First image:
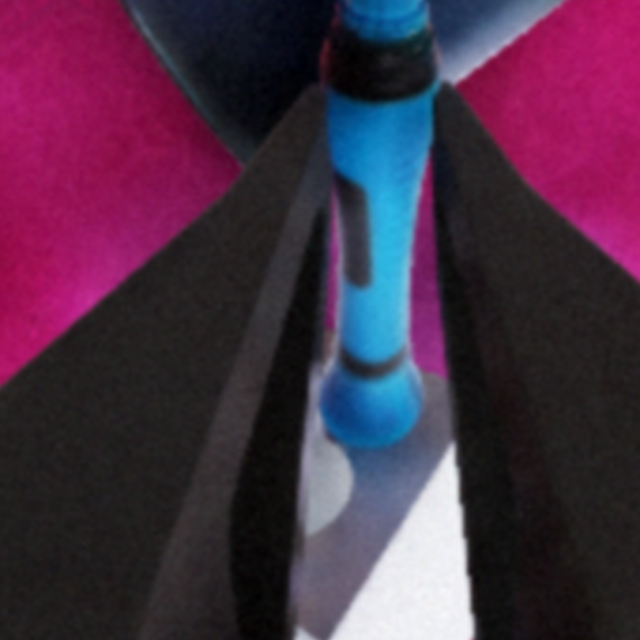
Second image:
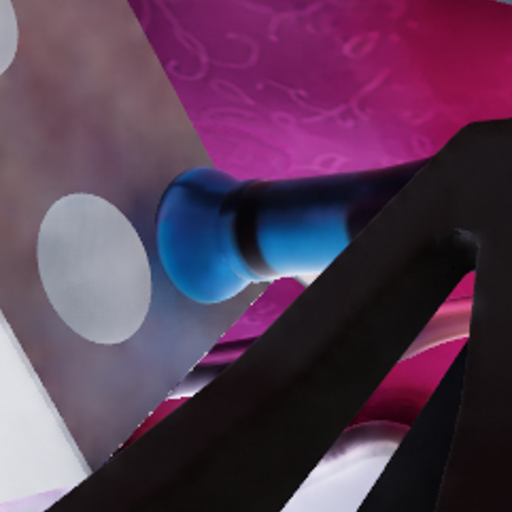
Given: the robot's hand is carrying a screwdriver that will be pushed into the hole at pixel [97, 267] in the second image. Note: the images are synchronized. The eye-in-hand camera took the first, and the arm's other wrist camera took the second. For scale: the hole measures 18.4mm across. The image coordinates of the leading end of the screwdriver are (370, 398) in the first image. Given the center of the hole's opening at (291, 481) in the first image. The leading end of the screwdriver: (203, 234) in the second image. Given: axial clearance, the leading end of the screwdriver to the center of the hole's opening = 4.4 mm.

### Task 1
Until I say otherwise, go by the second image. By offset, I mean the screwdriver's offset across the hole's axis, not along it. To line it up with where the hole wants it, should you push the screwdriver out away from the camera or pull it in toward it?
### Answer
Pull in
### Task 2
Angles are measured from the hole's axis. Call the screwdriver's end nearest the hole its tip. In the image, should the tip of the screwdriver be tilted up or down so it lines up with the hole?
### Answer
down
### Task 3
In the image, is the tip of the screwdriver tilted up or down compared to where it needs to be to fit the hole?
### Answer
up
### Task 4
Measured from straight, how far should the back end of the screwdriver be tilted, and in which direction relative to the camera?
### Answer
11°, away from the camera
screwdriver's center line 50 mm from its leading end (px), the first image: (378, 143)
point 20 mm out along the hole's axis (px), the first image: (294, 349)
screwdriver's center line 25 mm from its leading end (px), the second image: (352, 221)
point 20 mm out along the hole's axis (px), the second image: (225, 215)
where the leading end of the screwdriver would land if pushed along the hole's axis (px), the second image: (178, 244)
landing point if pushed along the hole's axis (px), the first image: (369, 424)
